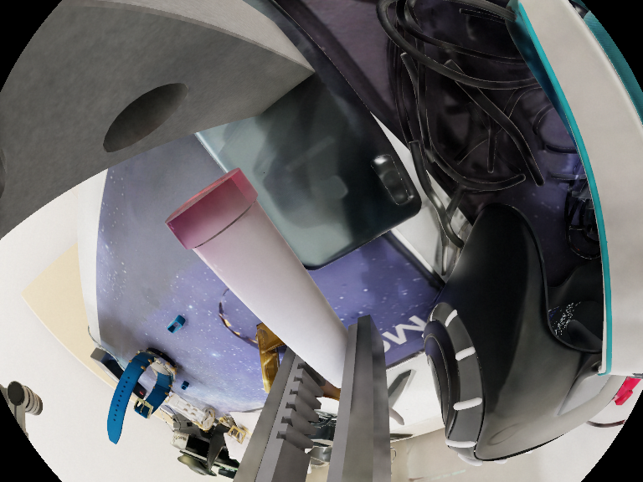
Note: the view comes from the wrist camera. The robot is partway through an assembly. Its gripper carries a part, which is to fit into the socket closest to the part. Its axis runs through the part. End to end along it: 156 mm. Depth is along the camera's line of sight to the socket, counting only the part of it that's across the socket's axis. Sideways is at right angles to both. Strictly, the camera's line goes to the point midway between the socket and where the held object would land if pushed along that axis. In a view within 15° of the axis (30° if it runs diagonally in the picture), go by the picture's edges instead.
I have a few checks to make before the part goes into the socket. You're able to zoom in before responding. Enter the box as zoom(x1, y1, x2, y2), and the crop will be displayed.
zoom(20, 30, 410, 420)
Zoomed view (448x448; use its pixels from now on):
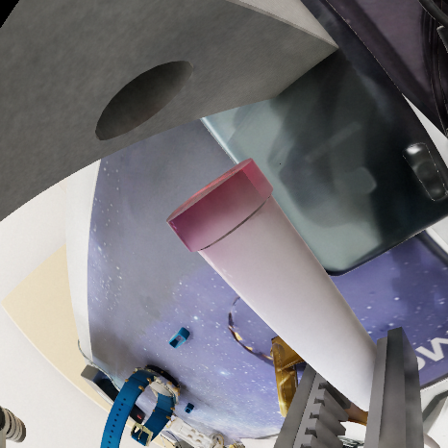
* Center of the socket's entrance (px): [144, 99]
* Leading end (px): [207, 185]
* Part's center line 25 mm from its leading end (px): [291, 296]
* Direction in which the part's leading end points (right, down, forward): [-0.46, -0.76, -0.46]
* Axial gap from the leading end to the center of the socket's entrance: 17.3 mm
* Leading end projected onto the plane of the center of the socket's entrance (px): [147, 106]

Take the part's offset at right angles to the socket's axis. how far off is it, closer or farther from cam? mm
farther, 2.7 mm

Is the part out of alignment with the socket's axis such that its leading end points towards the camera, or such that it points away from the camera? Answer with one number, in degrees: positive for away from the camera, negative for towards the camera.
-7

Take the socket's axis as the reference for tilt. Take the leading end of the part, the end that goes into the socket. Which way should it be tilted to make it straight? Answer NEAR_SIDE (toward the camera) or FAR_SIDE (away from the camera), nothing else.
FAR_SIDE

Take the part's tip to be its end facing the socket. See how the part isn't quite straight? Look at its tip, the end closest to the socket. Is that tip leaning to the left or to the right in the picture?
Right
